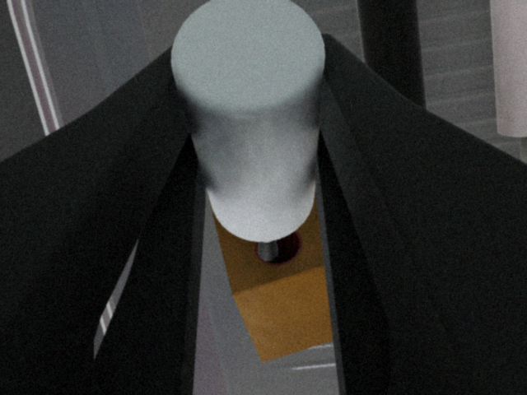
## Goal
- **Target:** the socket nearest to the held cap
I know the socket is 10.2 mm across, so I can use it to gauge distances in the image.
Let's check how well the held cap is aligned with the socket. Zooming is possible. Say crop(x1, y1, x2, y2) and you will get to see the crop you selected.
crop(180, 120, 430, 370)
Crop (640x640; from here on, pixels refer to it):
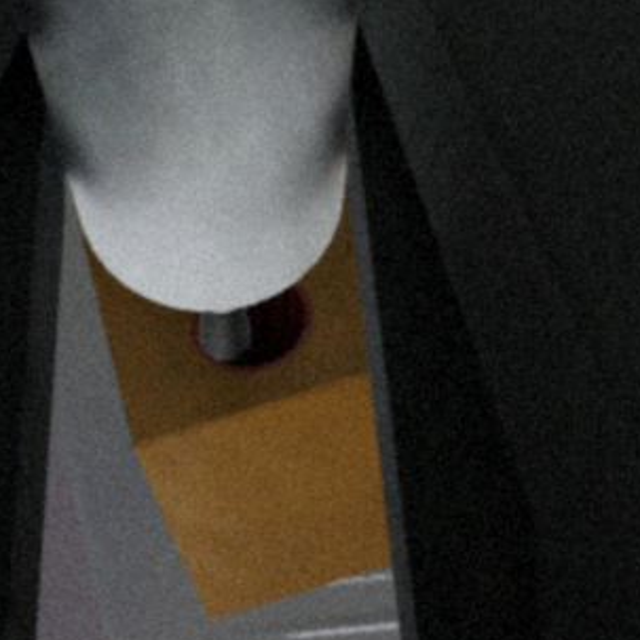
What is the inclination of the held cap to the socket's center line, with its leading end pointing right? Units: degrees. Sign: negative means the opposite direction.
-4
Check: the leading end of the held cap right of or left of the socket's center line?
left
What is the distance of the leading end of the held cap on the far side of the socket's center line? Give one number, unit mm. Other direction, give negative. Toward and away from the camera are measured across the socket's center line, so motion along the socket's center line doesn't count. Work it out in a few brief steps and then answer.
Leading end at [225, 336], socket at [251, 320]
Gap along the axis ≈ 5.6 mm
Pushed straight in, it lands at [236, 371]
Its miss has a component of 44.7 px towards the camera
Scale that way ≈ 9.03 px/mm
Offset = 44.7 / 9.03 = 5.0 mm
Answer: -5.0
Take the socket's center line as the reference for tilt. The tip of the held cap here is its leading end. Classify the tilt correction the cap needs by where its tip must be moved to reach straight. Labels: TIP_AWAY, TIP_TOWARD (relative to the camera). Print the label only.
TIP_TOWARD
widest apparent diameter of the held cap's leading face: 52 px
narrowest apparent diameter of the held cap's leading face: 49 px
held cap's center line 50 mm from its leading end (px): [195, 50]
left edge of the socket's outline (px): [198, 336]
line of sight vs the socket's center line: 36°
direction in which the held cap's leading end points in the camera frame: [0.04, 0.42, 0.91]
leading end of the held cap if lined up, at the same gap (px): [241, 284]
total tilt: 16°
